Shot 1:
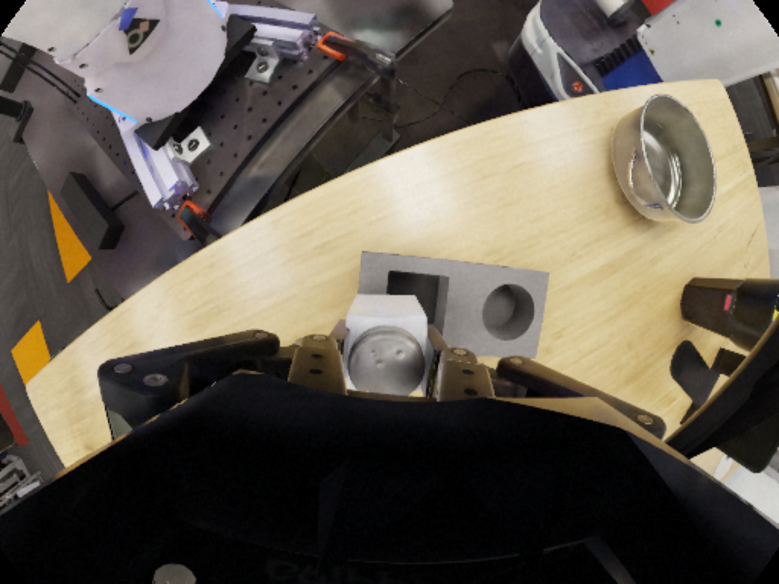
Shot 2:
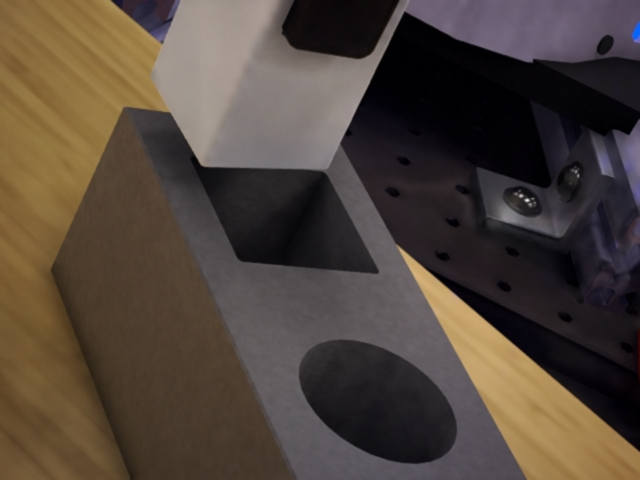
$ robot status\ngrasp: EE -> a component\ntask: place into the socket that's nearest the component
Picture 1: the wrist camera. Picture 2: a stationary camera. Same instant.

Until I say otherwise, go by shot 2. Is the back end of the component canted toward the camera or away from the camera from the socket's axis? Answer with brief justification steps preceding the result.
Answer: If it were straight, the component would be seen about 60° from end-on
It's seen about 58° from end-on
Its back end leans 60 - 58 = 2° toward the camera, so its leading end points away from the camera
=> Toward
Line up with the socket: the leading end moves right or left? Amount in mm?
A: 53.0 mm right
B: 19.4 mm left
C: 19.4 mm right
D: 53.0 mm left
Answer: C
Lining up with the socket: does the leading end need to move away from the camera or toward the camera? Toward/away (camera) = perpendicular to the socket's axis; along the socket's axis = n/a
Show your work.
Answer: Leading end at [237, 123], socket at [284, 214]
Gap along the axis ≈ 11.7 mm
Pushed straight in, it lands at [219, 161]
Its miss has a component of 17.9 px away from the camera
Scale that way ≈ 2.22 px/mm
Offset = 17.9 / 2.22 = 8.1 mm
=> Toward
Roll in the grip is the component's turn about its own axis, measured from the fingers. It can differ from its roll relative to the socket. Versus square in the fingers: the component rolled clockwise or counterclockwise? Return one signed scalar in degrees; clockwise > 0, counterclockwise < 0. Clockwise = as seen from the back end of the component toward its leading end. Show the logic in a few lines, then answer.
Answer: Across its leading end, its midline runs from [173, 121] to [299, 125]
Square in the fingers, that would run from [171, 116] to [302, 130]
So it's rolled about 6° counterclockwise
=> -6
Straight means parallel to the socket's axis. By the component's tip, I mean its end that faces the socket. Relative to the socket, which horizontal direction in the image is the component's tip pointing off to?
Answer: Right
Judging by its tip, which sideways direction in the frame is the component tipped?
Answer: Right
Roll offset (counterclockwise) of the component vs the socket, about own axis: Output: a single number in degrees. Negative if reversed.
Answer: 5
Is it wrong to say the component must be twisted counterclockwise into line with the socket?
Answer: Yes
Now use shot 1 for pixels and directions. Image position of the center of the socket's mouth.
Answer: [416, 304]
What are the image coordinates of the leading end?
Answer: [385, 323]
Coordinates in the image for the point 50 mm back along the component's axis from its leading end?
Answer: [385, 354]
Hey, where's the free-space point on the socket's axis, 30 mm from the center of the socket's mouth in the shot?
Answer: [421, 313]
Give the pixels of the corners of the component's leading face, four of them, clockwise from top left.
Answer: [356, 294], [415, 294], [413, 352], [356, 351]
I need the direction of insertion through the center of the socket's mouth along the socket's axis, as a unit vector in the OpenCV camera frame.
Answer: [-0.01, -0.13, 0.99]
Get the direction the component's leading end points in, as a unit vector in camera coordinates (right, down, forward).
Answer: [-0.01, -0.16, 0.99]
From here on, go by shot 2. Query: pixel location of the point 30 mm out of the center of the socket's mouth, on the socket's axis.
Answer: [335, 115]
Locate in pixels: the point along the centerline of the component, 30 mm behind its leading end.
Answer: [283, 21]
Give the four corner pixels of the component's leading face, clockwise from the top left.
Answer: [147, 75], [271, 82], [328, 171], [201, 168]
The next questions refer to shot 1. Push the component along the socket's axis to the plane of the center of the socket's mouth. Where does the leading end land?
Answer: [385, 319]
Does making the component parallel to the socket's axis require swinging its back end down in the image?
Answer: No
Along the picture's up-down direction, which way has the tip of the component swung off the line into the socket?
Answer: Upward
